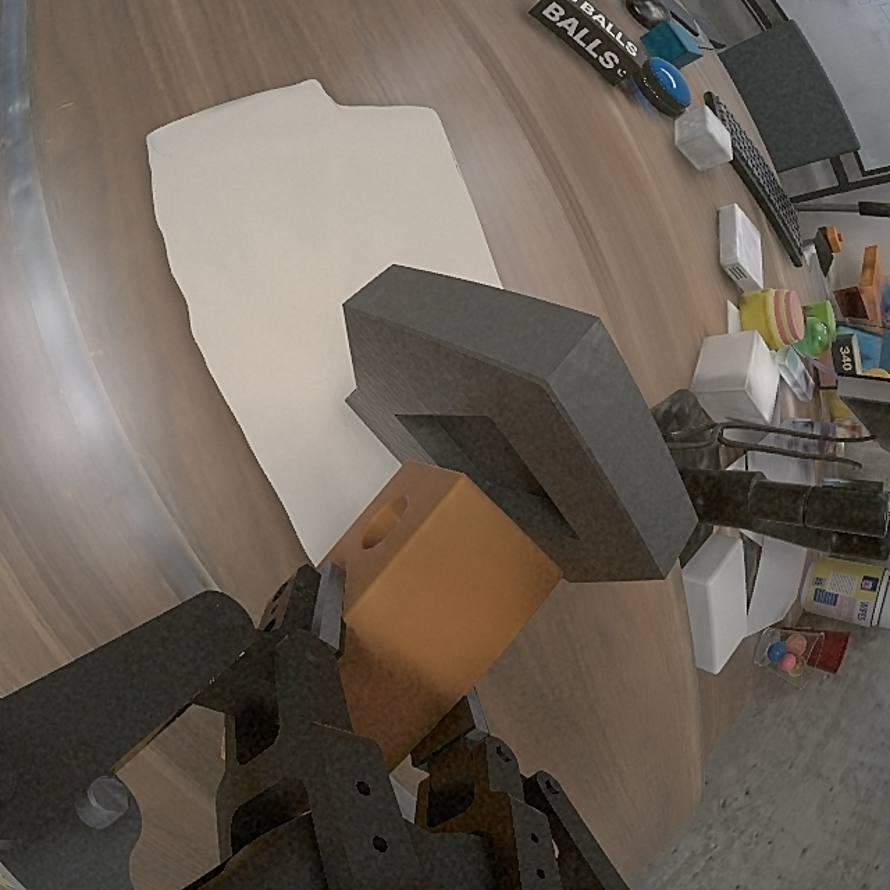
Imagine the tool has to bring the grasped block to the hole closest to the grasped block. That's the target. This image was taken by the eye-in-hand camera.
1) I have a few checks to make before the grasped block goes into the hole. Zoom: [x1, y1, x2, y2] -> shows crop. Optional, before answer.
[320, 290, 770, 740]
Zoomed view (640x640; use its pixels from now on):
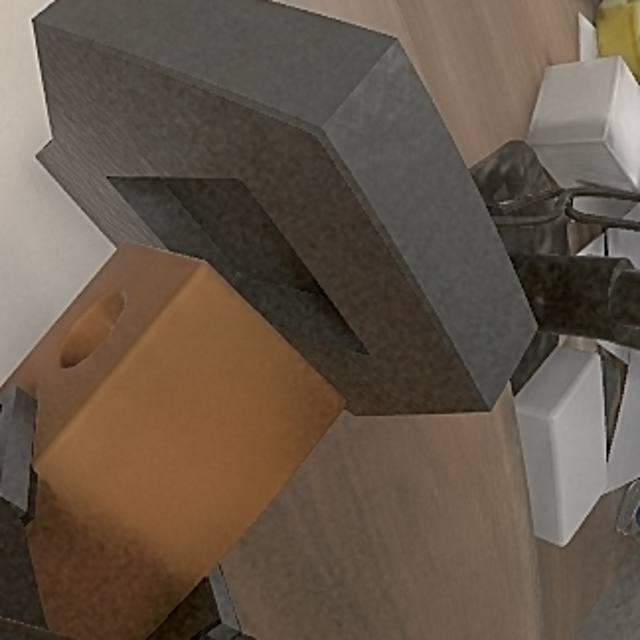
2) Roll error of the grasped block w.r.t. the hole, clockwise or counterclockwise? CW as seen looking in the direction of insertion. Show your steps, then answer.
Across its leading end, its midline runs from [158, 246] to [285, 369]
Matched to the hole, that would run from [163, 247] to [279, 366]
So it's rolled about 7° counterclockwise
So: counterclockwise
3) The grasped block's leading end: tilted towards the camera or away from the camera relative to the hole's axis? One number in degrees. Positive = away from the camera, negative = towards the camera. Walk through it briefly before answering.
If it were straight, the grasped block would be seen about 76° from end-on
It's seen about 82° from end-on
Its back end leans 82 - 76 = 6° away from the camera, so its leading end points towards the camera
So: -6
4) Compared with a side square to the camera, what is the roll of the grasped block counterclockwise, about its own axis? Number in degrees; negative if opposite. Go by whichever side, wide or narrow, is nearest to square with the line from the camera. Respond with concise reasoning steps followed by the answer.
Across its leading end, its midline runs from [158, 246] to [285, 369]
Square to the camera, that would run from [152, 249] to [299, 374]
So it's rolled about 25° clockwise
So: -25
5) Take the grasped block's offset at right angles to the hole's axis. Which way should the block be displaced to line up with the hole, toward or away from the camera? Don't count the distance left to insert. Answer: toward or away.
toward
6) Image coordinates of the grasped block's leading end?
[225, 311]
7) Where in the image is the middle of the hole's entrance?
[225, 257]
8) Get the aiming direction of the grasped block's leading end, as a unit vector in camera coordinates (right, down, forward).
[0.65, -0.73, 0.20]
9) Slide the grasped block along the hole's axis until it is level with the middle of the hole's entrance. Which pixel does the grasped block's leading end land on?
[242, 292]
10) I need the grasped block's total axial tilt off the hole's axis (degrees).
5
